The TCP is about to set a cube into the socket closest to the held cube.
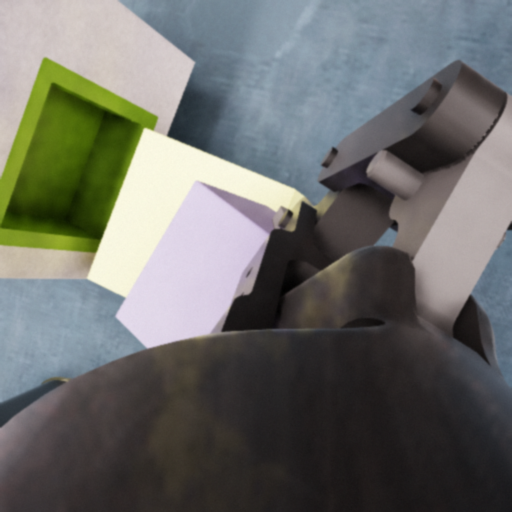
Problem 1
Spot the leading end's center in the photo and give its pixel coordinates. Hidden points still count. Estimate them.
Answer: (198, 255)
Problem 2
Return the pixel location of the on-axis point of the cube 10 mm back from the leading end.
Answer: (218, 272)
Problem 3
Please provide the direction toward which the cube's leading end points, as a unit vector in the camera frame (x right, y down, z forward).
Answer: [-0.73, -0.56, 0.40]
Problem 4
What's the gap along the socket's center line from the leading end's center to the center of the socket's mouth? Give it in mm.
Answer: 67.3 mm
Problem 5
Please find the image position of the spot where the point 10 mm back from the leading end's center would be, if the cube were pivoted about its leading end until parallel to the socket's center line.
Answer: (221, 267)
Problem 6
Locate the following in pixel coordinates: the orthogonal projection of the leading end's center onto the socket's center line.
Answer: (214, 235)
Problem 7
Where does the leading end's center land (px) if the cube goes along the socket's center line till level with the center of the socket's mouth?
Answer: (62, 187)
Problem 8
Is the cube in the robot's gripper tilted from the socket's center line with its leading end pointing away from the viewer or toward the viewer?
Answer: Away
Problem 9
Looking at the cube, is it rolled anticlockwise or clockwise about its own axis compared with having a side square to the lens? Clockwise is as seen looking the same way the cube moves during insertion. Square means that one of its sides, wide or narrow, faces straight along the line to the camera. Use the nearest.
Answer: Anticlockwise
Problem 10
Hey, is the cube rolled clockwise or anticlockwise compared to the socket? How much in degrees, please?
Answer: Anticlockwise, 1°
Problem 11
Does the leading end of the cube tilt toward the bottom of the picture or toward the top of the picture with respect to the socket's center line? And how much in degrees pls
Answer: Up, 11°
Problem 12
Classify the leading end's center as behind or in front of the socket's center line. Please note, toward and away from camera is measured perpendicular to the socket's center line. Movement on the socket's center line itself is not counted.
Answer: In front
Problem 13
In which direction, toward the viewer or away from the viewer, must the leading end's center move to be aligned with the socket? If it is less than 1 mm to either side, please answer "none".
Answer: Away
